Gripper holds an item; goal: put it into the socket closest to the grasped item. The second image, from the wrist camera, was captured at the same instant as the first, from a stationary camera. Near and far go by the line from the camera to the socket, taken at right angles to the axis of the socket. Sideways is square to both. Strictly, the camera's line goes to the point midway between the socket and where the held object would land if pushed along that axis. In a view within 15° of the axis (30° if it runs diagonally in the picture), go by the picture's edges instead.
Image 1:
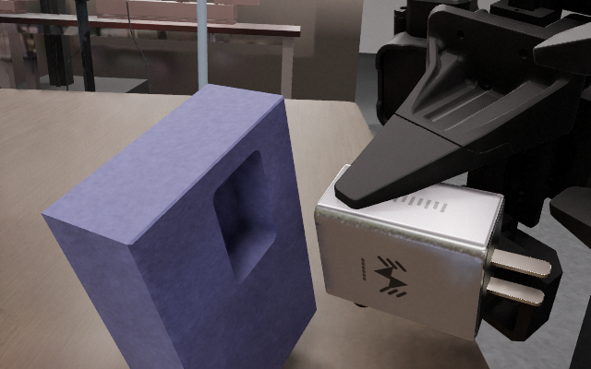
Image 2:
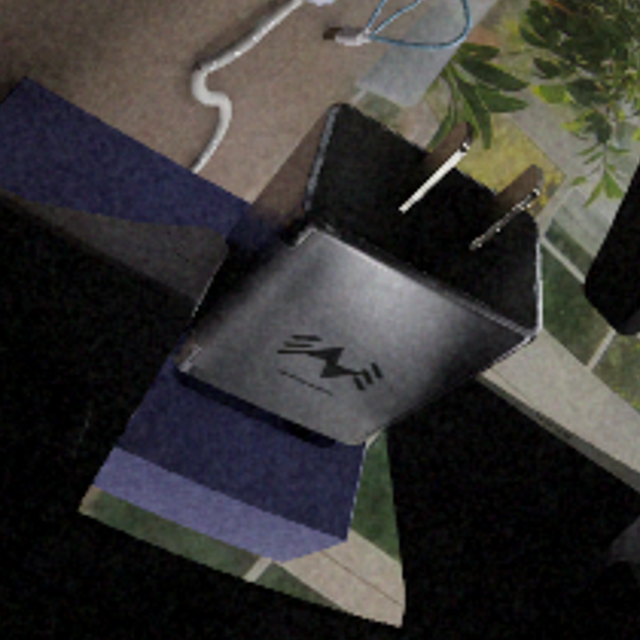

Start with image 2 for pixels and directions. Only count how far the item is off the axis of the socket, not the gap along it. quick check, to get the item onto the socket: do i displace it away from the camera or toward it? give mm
away from the camera, 14.0 mm
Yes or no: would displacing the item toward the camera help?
No
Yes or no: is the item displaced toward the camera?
Yes
